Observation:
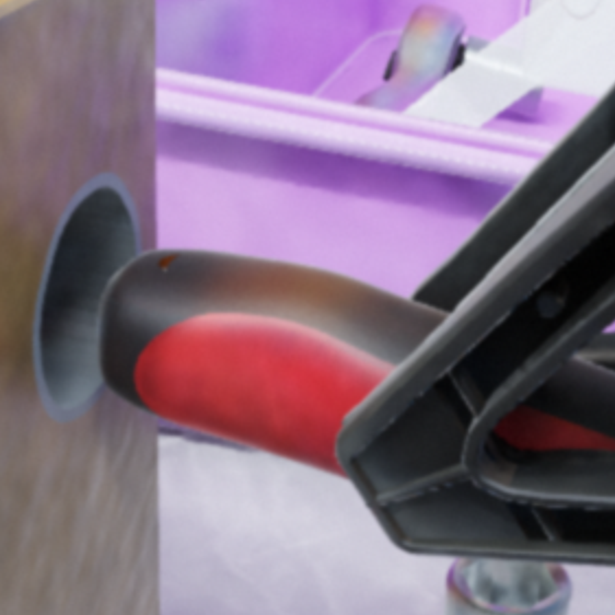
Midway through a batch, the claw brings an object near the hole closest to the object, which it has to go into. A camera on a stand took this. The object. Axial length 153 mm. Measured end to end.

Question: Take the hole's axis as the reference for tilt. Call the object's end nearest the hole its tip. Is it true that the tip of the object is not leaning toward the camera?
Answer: No
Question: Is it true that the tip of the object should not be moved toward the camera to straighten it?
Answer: Yes
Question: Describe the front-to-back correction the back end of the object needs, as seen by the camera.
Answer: Leaning toward the camera
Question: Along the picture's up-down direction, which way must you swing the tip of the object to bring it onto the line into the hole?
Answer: Downward
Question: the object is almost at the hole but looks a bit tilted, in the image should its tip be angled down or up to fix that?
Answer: its tip should be angled down.
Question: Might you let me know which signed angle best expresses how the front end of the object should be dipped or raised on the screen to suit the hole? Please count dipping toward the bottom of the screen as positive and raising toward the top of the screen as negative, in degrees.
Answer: +6°
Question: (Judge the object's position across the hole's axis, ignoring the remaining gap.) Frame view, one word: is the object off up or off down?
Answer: down
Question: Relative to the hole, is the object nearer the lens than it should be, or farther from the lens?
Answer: Farther
